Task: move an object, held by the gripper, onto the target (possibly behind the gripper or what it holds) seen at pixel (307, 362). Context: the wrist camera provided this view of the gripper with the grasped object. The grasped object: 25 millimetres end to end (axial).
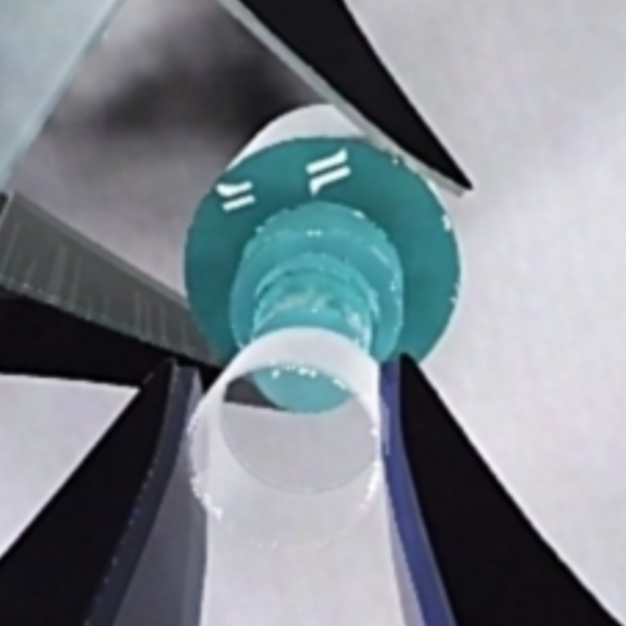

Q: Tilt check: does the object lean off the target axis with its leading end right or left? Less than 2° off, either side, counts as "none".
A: right

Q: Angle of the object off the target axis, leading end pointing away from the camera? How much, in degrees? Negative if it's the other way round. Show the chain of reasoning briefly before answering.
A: If it were straight, the object would be seen about 22° from end-on
It's seen about 12° from end-on
Its rear end leans 22 - 12 = 10° closer to the camera, so its leading end points farther from the camera
=> 10

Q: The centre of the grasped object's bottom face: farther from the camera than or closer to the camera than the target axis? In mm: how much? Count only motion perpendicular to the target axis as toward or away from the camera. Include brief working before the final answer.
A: Leading end at [304, 411], target at [307, 362]
Gap along the axis ≈ 7.4 mm
Pushed straight on, it lands at [308, 389]
Its miss has a component of 26.6 px farther from the camera
Scale that way ≈ 7.38 px/mm
Offset = 26.6 / 7.38 = 3.6 mm
=> farther, 3.6 mm

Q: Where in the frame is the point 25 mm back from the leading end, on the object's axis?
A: [284, 458]

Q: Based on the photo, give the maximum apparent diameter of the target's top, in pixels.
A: 119 px

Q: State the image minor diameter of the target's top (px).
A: 107 px

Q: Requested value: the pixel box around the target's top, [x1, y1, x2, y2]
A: [249, 307, 365, 415]

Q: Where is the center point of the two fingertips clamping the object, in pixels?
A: [293, 394]

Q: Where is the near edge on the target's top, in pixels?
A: [316, 307]

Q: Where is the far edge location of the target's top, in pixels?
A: [298, 415]

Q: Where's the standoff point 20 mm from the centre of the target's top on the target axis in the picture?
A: [296, 422]
